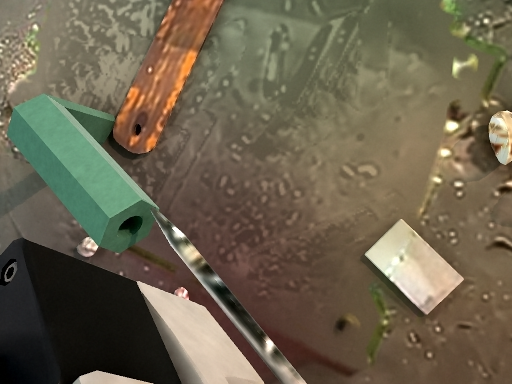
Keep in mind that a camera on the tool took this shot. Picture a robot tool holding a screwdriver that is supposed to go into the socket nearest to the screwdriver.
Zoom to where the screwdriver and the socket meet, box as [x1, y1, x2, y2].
[110, 170, 240, 300]
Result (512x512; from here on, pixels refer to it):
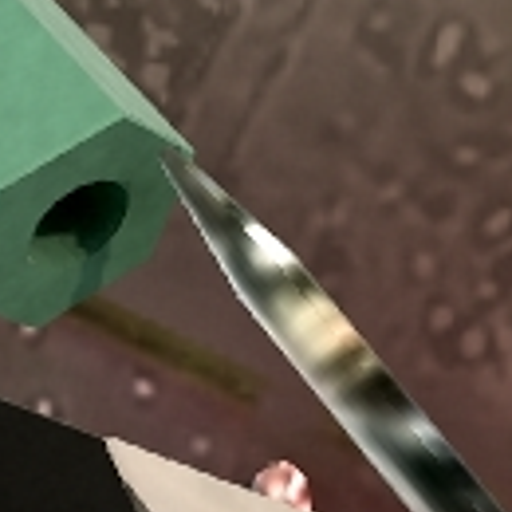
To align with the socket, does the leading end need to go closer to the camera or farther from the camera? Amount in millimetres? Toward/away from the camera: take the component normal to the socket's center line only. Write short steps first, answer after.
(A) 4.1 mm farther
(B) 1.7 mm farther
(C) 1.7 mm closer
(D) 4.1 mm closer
Leading end at (165, 151), socket at (79, 225)
Gap along the axis ≈ 2.8 mm
Pushed straight in, it lands at (146, 130)
Its miss has a component of 28.0 px closer to the camera
Scale that way ≈ 6.84 px/mm
Offset = 28.0 / 6.84 = 4.1 mm
=> A
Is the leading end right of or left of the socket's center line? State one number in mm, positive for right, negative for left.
9.0
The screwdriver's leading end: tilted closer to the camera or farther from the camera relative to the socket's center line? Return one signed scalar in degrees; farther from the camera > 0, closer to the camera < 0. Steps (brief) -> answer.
If it were straight, the screwdriver would be seen about 57° from end-on
It's seen about 64° from end-on
Its rear end leans 64 - 57 = 7° farther from the camera, so its leading end points closer to the camera
=> -7
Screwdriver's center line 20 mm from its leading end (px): (314, 334)
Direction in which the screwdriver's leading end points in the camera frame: [-0.63, -0.69, 0.36]
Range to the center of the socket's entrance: 19.0 cm
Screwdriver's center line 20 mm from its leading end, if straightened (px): (317, 315)
